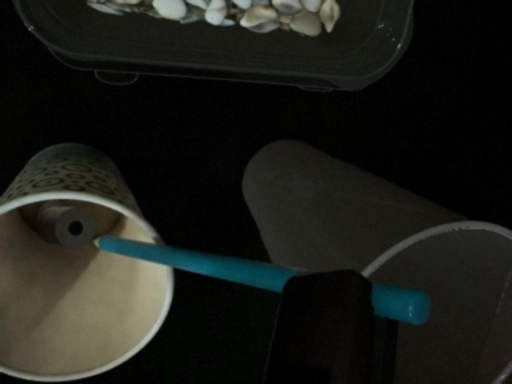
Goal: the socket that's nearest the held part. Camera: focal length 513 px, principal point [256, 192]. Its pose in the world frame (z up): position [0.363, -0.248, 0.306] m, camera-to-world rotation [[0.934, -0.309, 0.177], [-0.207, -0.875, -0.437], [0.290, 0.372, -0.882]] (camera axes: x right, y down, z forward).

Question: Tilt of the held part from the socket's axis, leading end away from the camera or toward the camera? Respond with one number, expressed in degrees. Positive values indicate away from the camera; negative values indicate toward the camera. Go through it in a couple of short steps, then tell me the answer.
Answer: Leading end at [93, 240]
50 mm back along its center line: [141, 250]
If it were straight, that would be at [143, 248]
The difference has a component of 1.3 px toward the camera
At about 2.34 px/mm, that's 1.3 / 2.34 = 0.6 mm
Its back end leans asin(0.6 / 50) = 1° that way, so its leading end points away from the camera
=> +1
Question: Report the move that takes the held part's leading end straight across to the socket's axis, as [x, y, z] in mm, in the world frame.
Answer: [4.1, 2.2, -2.7]
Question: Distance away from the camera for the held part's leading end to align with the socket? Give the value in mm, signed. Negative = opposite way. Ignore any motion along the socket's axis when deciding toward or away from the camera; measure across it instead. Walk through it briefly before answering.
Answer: Leading end at [93, 240], socket at [75, 228]
Gap along the axis ≈ 32.8 mm
Pushed straight in, it lands at [69, 236]
Its miss has a component of 4.8 px toward the camera
Scale that way ≈ 1.93 px/mm
Offset = 4.8 / 1.93 = 2.5 mm
=> +2.5
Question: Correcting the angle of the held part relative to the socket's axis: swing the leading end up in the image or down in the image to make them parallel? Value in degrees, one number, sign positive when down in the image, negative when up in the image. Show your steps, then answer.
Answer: Leading end at [93, 240]
50 mm back along its center line: [141, 250]
If it were straight, that would be at [143, 248]
The difference has a component of 1.9 px down in the image
At about 2.61 px/mm, that's 1.9 / 2.61 = 0.7 mm
Its back end leans asin(0.7 / 50) = 1° that way, so its leading end points up in the image
=> +1
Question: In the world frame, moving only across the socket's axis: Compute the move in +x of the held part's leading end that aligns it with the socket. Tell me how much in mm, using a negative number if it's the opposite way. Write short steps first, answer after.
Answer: Move down in the image ≈ -4.8 mm, along [-0.46, -0.78, 0.44]
Move away from the camera ≈ 2.5 mm, along [0.77, -0.59, -0.25]
x: -4.8 × -0.46 + 2.5 × 0.77 = 4.1 mm
=> +4.1
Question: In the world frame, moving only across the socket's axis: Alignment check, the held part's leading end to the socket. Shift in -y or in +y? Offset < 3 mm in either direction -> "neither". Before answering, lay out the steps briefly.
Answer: Move down in the image ≈ -4.8 mm, along [-0.46, -0.78, 0.44]
Move away from the camera ≈ 2.5 mm, along [0.77, -0.59, -0.25]
y: -4.8 × -0.78 + 2.5 × -0.59 = 2.3 mm
=> neither
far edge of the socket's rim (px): [82, 229]
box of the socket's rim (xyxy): [68, 220, 82, 235]
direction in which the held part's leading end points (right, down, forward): [-0.62, 0.00, 0.79]
